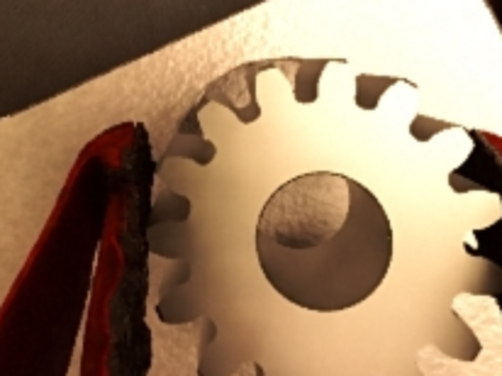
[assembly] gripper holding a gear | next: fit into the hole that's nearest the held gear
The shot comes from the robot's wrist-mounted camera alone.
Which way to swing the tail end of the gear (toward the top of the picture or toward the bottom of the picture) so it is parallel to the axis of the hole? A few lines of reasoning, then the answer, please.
Leading end at (298, 196)
20 mm back along its center line: (317, 229)
If it were straight, that would be at (313, 220)
The difference has a component of 9.7 px toward the bottom of the picture
At about 8.45 px/mm, that's 9.7 / 8.45 = 1.1 mm
Its tail end leans asin(1.1 / 20) = 3° that way, so its leading end points toward the top of the picture
Final answer: up
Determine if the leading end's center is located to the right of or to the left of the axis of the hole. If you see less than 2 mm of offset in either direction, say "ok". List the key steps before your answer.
Leading end at (298, 196), hole at (285, 179)
Gap along the axis ≈ 21.9 mm
Pushed straight in, it lands at (287, 179)
Its miss has a component of 1.5 px to the right
Scale that way ≈ 5.48 px/mm
Offset = 1.5 / 5.48 = 0.3 mm
Final answer: ok
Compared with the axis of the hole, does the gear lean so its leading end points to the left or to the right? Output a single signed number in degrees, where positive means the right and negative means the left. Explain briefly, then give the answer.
Leading end at (298, 196)
20 mm back along its center line: (317, 229)
If it were straight, that would be at (313, 220)
The difference has a component of 3.6 px to the right
At about 8.22 px/mm, that's 3.6 / 8.22 = 0.4 mm
Its tail end leans asin(0.4 / 20) = 1° that way, so its leading end points to the left
Final answer: -1
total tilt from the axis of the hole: 4°
